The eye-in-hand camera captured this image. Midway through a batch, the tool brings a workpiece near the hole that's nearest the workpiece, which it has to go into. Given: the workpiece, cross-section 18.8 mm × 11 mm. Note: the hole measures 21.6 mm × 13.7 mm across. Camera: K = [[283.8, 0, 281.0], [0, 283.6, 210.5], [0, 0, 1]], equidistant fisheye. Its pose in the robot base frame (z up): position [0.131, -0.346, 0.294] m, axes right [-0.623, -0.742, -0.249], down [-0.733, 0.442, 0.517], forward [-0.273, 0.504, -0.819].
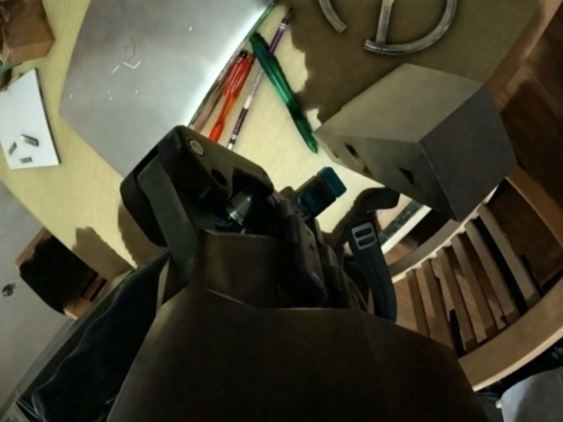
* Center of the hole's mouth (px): (358, 159)
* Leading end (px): (336, 177)
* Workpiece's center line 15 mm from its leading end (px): (318, 192)
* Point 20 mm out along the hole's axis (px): (333, 179)
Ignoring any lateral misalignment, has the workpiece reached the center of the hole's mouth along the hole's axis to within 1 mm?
No
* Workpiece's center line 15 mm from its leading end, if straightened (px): (317, 192)
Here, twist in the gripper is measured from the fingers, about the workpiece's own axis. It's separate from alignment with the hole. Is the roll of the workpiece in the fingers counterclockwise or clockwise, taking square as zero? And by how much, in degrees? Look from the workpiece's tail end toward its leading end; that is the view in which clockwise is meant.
1° counterclockwise
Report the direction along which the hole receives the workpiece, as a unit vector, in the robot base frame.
[0.00, -0.91, -0.42]
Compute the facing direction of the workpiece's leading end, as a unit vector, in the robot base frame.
[-0.02, -0.83, -0.55]
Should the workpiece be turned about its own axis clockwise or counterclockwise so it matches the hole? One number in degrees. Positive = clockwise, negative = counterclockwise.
1
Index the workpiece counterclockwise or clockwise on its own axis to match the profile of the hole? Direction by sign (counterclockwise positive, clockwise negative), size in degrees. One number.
-1
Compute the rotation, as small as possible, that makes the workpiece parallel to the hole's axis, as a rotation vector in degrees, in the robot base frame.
[-9, -1, 1]
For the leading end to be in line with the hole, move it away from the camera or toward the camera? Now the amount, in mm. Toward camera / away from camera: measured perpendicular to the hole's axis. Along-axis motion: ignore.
Can't tell exactly from this view: probably between 2.0 mm toward and 11.0 mm away. I'd look again from closer, or from another side.
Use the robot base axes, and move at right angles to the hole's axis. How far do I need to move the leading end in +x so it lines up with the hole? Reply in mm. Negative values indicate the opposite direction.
0.5
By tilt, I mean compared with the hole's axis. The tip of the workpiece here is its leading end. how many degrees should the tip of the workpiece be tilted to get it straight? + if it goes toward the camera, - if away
+9°
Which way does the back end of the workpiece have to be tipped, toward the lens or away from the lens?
Away from the lens
